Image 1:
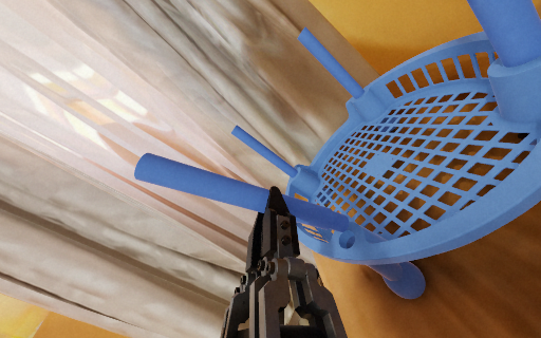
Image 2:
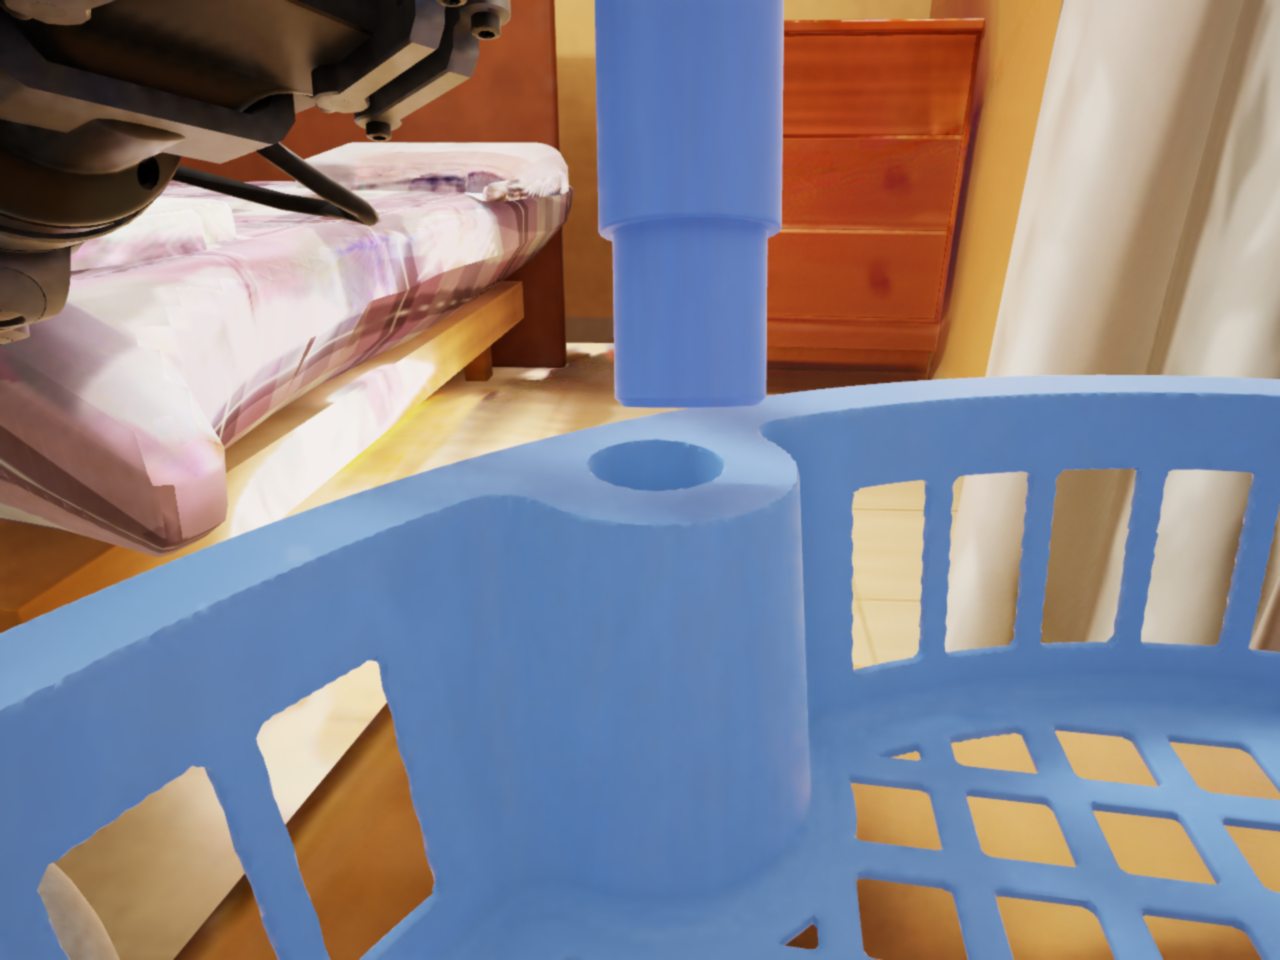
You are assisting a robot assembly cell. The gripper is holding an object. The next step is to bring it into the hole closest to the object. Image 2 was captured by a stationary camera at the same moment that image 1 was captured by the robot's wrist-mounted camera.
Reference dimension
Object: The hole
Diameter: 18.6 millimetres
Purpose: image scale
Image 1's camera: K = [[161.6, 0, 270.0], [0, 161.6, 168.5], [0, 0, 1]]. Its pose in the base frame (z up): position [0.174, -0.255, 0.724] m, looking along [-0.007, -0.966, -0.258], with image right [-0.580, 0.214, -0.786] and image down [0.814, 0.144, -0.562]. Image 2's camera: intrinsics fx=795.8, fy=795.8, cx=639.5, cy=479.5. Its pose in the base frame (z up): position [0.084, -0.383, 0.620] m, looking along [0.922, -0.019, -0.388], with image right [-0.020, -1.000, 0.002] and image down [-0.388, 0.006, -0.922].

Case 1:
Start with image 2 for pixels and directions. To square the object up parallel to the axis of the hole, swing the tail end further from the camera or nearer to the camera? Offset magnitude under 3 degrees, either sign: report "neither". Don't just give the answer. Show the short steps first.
If it were straight, the object would be seen about 73° from end-on
It's seen about 88° from end-on
Its tail end leans 88 - 73 = 15° further from the camera, so its leading end points nearer to the camera
Answer: Nearer

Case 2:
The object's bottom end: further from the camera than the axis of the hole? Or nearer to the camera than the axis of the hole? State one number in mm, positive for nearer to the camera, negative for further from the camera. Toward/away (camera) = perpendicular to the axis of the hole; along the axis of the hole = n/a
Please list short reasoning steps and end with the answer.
Image 2: leading end at [690, 405], hole at [656, 463]
Image 1: leading end at [342, 223], hole at [346, 239]
Let g be the gap along the axis, d the offset away from image 2's camera, and s the offset to the right in image 2
s ≈ 4.2 mm
In image 2 it looks 6.9 mm out along the axis: 0.93 g + 0.37 d - 0.01 s = 6.9
In image 1 it looks -11.6 mm across the axis (down is positive): 0.99 d - 0.16 s = -11.6
Solving: g = 11.9 mm, d = -11.0 mm
Answer: 11.0

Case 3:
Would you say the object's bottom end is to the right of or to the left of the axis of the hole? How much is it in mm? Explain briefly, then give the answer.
Leading end at [690, 405], hole at [656, 463]
Gap along the axis ≈ 11.9 mm
Pushed straight in, it lands at [687, 496]
Its miss has a component of 31.8 px to the right
Scale that way ≈ 7.58 px/mm
Offset = 31.8 / 7.58 = 4.2 mm
Answer: Right, 4.2 mm

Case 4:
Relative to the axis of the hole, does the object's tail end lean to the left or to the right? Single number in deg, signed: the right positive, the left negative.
-1
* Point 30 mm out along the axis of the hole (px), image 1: [326, 225]
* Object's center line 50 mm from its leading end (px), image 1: [300, 211]
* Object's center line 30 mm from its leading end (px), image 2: [689, 144]
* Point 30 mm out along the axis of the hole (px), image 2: [658, 238]
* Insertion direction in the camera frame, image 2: [0.00, 0.92, 0.39]
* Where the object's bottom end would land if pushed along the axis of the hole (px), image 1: [350, 228]
